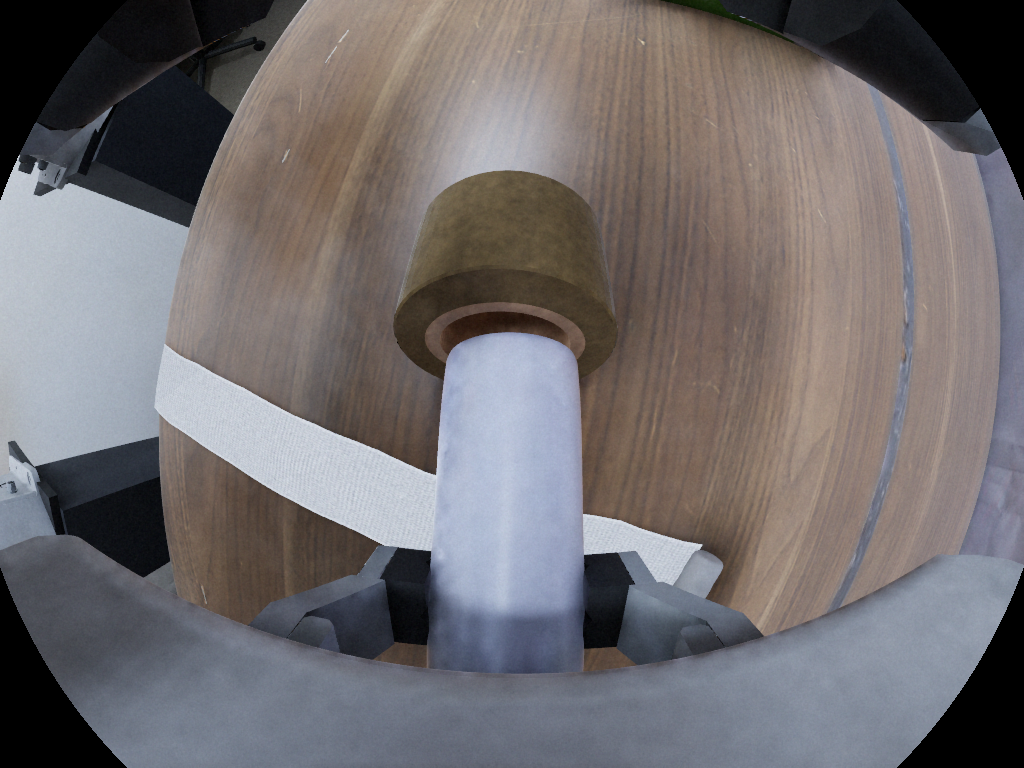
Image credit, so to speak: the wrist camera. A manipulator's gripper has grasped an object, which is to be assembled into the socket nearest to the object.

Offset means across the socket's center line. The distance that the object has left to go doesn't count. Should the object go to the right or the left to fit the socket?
It should go to the left.
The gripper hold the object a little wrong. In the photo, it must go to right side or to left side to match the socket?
Left side
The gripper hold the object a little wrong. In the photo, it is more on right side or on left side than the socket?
Right side
